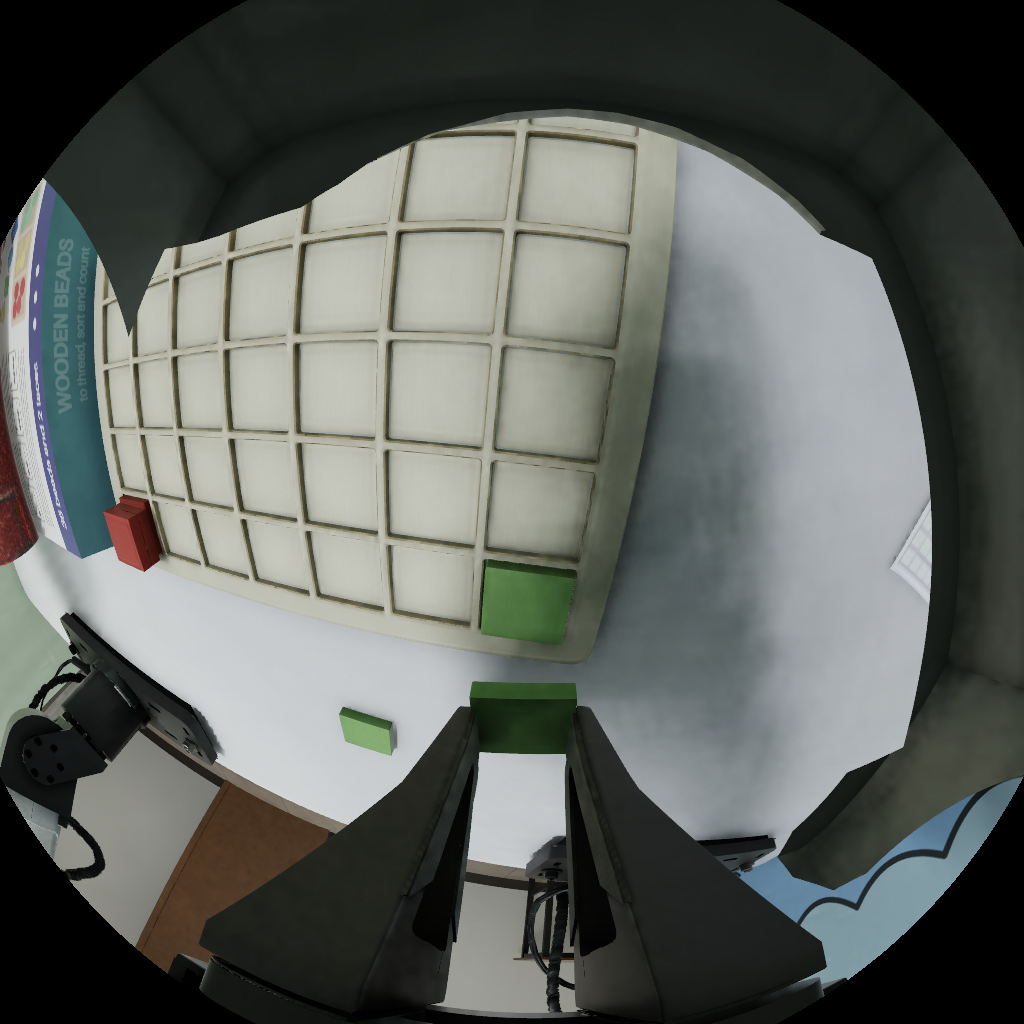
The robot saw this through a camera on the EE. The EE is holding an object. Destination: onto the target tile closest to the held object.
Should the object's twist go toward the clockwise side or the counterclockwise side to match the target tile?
clockwise

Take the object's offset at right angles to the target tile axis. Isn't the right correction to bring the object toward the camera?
Yes

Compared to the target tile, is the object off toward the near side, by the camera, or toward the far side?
Toward the far side, 14.4 mm.

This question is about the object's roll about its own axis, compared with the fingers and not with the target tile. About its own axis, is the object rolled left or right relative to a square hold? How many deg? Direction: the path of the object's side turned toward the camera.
left, 1°

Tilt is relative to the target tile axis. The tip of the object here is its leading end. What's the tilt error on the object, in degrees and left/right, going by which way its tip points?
3° left

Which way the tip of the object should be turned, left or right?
It should be turned to the right.
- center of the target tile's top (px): (525,609)
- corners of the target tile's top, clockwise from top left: (484,566), (576,578), (561,645), (479,634)
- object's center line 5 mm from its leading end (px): (523,728)
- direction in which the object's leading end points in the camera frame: [0.05, -0.40, 0.91]
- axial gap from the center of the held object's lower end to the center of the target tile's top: 26.6 mm
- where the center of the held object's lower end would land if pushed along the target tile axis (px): (530,645)
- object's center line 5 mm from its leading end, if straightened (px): (522,728)
